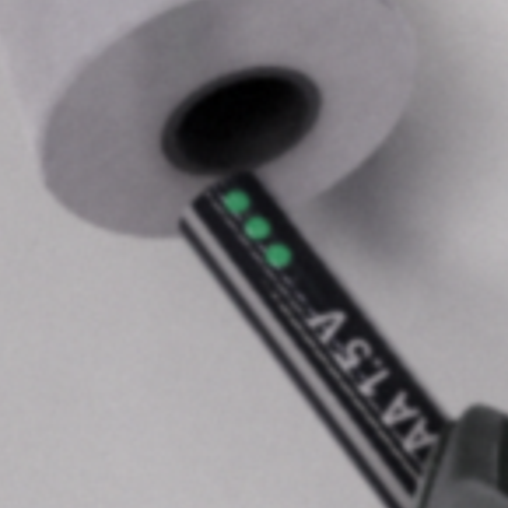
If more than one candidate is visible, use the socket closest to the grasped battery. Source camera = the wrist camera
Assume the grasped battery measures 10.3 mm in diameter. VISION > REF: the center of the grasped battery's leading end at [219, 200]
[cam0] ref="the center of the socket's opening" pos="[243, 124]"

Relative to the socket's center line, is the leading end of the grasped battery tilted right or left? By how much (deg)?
left, 12°

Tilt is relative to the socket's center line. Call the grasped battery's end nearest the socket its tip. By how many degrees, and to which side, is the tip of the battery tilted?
12° to the left

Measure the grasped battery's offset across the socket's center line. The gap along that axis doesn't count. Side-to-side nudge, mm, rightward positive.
6 mm

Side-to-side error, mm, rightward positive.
-6 mm

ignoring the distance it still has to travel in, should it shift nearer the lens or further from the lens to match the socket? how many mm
nearer the lens, 3 mm

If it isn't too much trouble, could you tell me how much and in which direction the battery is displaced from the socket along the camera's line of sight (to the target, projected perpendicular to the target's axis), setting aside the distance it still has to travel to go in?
3 mm away from the camera

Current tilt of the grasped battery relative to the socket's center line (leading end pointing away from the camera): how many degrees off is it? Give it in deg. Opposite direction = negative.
-9

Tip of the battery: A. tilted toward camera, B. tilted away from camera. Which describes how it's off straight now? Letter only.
A

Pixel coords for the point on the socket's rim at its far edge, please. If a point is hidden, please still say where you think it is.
[258, 159]

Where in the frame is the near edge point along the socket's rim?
[227, 84]

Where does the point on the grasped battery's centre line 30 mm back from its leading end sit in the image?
[394, 429]

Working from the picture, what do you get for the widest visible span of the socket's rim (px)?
139 px

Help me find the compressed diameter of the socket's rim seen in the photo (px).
81 px

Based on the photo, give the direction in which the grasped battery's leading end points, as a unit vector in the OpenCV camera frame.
[-0.63, -0.75, 0.21]

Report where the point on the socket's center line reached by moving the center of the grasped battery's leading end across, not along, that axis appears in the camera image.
[263, 167]

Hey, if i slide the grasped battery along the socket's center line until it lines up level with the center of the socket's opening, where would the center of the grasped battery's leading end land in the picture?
[200, 157]
